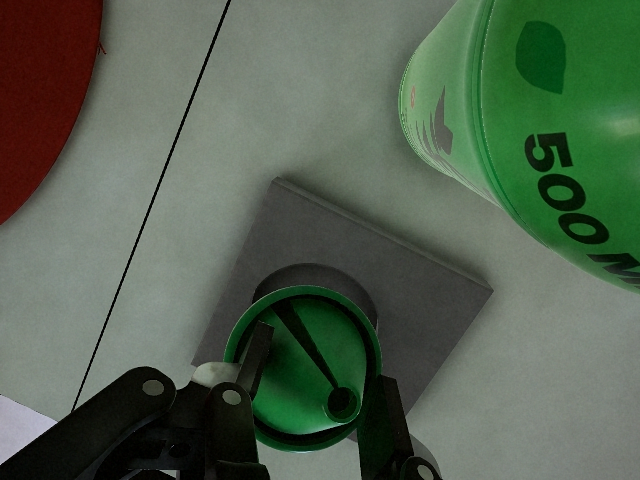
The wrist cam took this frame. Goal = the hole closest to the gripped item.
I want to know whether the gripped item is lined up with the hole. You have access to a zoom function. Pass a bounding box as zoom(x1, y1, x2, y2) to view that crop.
zoom(200, 170, 510, 480)
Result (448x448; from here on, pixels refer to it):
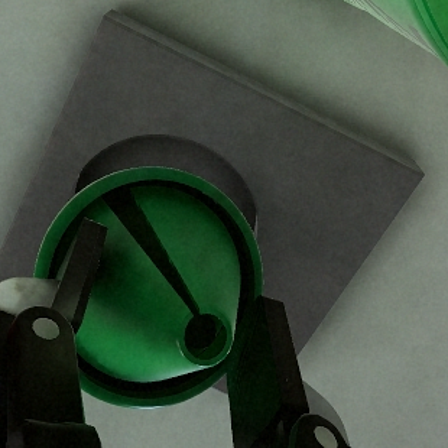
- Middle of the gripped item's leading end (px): (148, 279)
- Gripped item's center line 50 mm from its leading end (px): (184, 315)
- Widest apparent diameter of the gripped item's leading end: 233 px
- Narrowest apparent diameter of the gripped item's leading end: 218 px
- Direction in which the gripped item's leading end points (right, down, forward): [-0.21, 0.14, 0.97]
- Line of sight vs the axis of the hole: 30.2°
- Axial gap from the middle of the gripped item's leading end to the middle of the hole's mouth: 3.52 cm
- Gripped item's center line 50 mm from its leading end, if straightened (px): (117, 408)
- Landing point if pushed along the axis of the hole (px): (161, 223)
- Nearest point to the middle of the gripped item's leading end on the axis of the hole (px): (147, 280)

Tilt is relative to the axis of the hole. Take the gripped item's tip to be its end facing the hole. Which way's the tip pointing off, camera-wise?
Away from the camera.

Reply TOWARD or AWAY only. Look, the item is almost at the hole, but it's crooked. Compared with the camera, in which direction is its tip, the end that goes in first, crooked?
AWAY

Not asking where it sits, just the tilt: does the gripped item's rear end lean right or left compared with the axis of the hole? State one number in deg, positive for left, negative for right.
-11.5

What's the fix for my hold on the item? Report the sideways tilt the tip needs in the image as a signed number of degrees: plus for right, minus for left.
11.5°
